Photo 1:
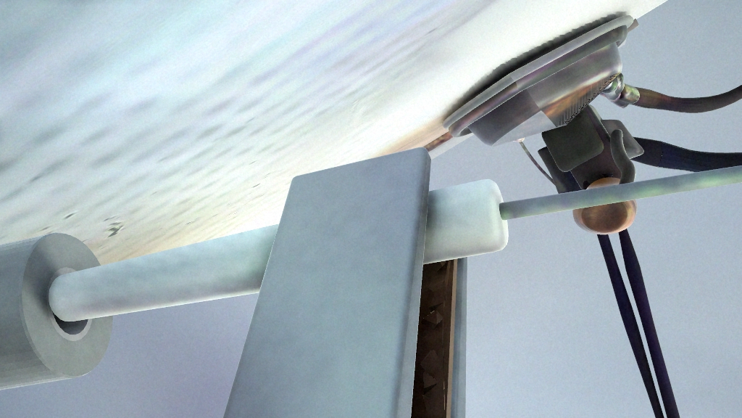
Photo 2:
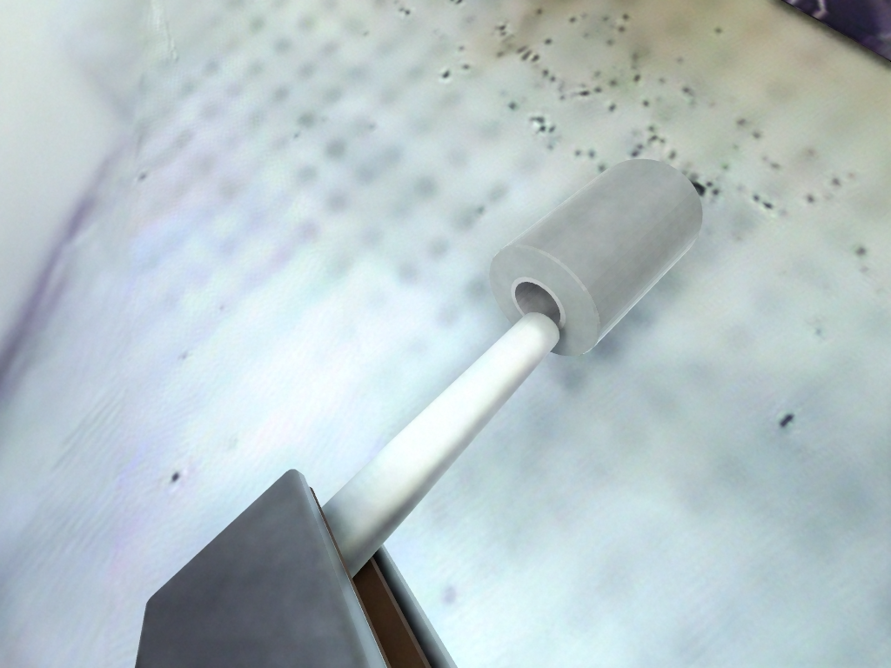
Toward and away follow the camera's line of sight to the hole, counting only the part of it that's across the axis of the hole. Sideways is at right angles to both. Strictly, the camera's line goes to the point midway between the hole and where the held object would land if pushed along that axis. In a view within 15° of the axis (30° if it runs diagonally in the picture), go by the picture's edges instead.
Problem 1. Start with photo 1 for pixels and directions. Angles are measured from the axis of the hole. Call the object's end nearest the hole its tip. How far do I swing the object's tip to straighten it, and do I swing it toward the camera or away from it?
3°, toward the camera
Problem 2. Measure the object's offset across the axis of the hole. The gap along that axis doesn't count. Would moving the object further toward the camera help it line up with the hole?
No
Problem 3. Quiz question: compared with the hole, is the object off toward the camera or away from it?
Toward it
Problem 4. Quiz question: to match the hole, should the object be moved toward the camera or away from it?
Away from it
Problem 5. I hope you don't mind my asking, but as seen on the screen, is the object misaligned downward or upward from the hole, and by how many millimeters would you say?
Upward, 1.4 mm
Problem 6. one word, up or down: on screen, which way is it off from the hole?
up
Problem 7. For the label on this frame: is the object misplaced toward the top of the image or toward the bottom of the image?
Top
